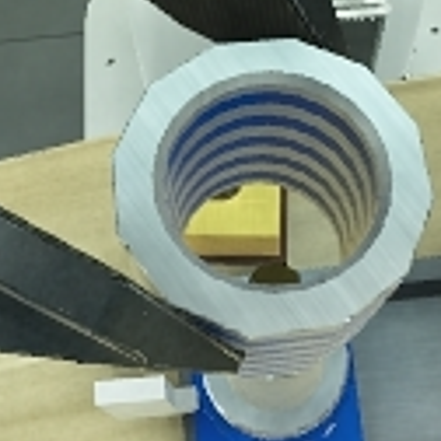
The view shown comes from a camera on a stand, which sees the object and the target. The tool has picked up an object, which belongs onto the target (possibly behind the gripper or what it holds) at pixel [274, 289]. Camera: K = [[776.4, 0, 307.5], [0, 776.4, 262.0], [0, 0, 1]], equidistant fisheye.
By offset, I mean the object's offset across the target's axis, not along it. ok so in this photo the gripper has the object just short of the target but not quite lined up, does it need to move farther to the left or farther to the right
farther to the right
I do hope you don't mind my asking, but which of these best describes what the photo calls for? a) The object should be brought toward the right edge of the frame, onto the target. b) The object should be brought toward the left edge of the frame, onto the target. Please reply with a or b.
a
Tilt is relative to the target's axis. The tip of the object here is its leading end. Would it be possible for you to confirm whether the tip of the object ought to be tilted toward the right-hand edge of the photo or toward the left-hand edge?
It ought to be tilted toward the right-hand edge.
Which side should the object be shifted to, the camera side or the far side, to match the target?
The camera side, 4.0 mm.
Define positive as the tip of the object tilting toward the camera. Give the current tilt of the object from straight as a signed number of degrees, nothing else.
-3
